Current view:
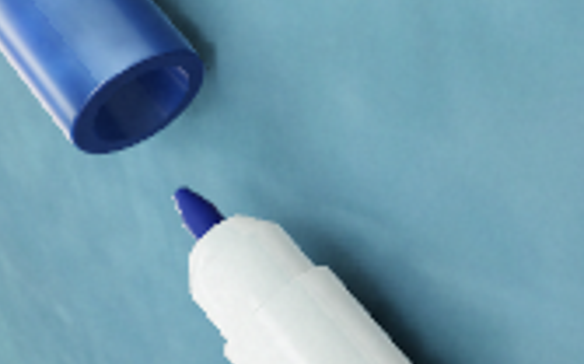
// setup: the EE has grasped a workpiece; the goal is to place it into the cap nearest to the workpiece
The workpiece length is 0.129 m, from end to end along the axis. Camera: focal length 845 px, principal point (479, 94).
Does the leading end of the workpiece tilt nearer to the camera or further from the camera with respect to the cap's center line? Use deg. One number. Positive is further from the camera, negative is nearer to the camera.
-0.2
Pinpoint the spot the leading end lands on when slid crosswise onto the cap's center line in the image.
(196, 171)
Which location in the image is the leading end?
(179, 191)
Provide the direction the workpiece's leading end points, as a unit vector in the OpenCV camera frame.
[-0.68, -0.69, 0.25]
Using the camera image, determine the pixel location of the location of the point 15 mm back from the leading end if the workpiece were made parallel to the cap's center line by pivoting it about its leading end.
(250, 279)
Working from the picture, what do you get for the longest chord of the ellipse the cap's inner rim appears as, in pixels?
110
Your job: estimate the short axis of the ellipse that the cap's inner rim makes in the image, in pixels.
51
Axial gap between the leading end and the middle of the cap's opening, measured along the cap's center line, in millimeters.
12 mm
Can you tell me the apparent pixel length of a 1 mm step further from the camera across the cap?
3.7
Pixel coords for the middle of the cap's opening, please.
(142, 104)
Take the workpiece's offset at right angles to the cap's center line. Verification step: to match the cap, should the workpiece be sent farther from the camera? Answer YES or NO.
NO
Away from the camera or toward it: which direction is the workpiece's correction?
Toward the camera.
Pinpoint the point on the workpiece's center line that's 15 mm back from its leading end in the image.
(251, 278)
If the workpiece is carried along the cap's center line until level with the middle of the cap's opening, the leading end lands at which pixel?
(126, 124)
